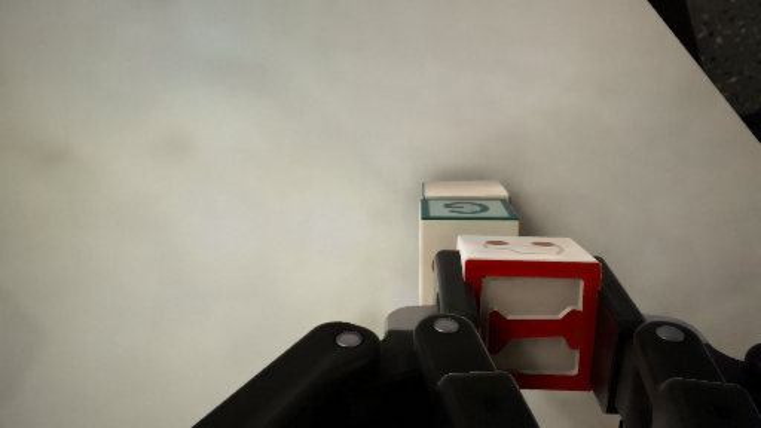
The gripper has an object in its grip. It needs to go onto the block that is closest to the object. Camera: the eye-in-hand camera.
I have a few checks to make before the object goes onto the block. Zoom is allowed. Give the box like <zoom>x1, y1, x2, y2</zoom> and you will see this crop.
<zoom>410, 130, 660, 380</zoom>
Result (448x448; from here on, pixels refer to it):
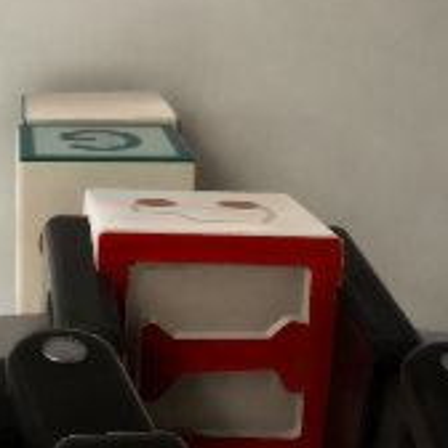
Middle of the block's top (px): (106, 244)
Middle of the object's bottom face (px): (181, 287)
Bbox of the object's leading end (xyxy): [77, 187, 289, 386]
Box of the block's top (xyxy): [16, 158, 199, 328]
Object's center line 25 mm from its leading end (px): (208, 339)
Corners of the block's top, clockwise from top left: (17, 158), (199, 159), (192, 328), (16, 326)
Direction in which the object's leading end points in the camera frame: [0.05, -0.15, 0.99]
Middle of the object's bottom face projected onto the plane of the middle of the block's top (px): (161, 238)

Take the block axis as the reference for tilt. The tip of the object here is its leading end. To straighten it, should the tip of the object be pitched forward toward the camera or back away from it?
The tip should be pitched forward toward the camera.

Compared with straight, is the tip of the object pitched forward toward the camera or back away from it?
The tip is pitched back away from the camera.

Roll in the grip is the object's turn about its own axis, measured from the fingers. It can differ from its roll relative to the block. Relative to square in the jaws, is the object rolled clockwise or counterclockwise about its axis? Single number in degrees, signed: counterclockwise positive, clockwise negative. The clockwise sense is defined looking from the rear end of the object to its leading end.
+1
